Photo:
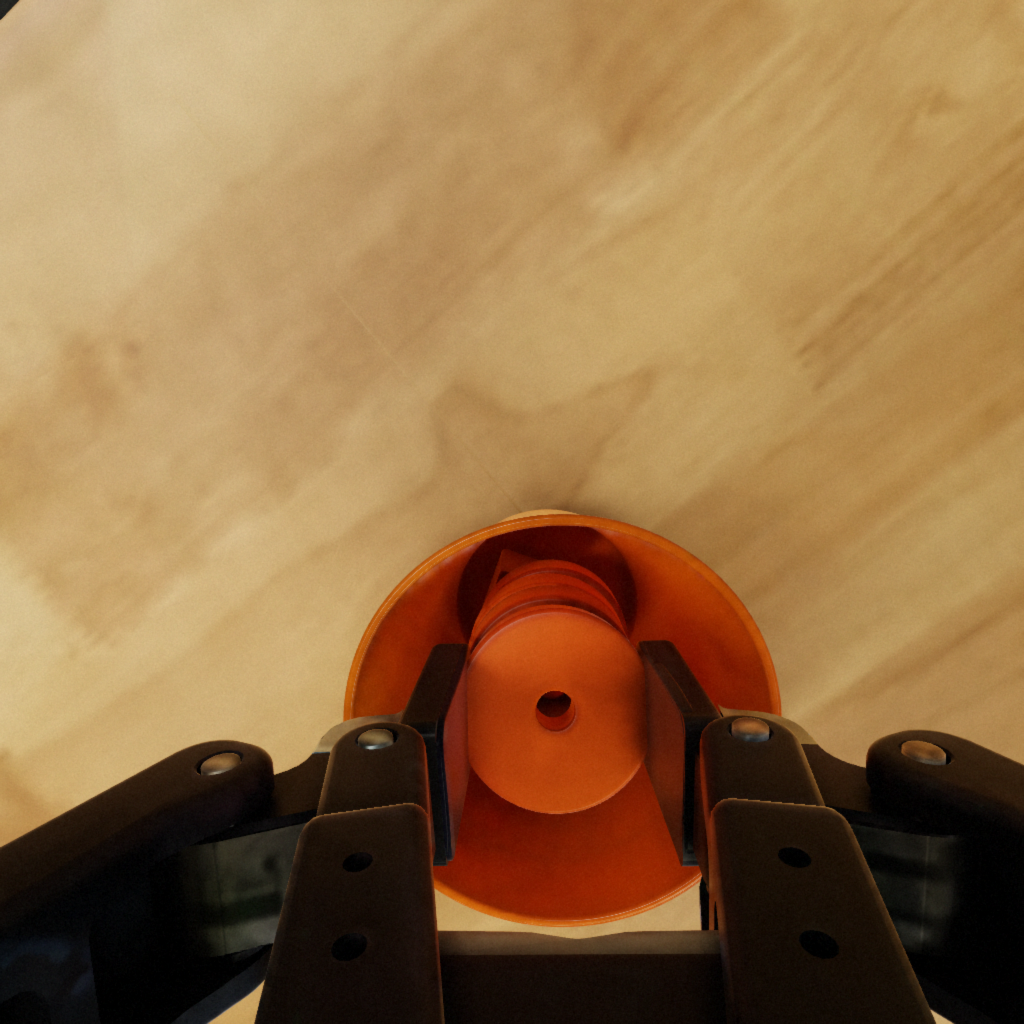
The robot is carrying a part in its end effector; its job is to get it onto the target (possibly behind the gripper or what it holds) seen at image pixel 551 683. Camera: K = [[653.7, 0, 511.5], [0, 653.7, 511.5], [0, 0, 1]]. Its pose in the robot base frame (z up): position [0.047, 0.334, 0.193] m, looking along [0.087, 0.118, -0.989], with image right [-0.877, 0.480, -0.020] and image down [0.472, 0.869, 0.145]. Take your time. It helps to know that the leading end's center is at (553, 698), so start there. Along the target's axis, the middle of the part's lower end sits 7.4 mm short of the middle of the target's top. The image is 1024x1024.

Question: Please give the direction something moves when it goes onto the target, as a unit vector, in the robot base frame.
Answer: [0.00, 0.00, -1.00]
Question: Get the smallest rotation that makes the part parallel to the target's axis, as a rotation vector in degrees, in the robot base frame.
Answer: [-11, 5, 0]
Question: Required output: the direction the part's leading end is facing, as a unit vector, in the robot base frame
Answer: [0.09, 0.20, -0.98]
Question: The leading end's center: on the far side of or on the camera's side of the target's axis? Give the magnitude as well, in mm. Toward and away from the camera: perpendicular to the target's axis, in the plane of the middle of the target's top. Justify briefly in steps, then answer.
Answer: Leading end at (553, 698), target at (551, 683)
Gap along the axis ≈ 7.4 mm
Pushed straight on, it lands at (551, 683)
Its miss has a component of 0.4 px away from the camera
Scale that way ≈ 4.56 px/mm
Offset = 0.4 / 4.56 = 0.1 mm
Final answer: far side, 0.1 mm
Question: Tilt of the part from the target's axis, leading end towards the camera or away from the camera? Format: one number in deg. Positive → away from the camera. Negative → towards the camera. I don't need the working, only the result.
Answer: 12
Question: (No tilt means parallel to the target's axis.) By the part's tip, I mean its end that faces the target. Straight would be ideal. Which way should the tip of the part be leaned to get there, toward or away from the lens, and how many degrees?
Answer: Toward the lens, 12°
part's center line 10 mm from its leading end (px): (554, 710)
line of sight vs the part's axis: 12°
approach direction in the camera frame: [0.02, -0.15, 0.99]
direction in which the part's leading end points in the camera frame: [0.04, 0.07, 1.00]
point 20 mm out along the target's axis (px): (555, 728)
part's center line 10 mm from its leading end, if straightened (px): (555, 722)
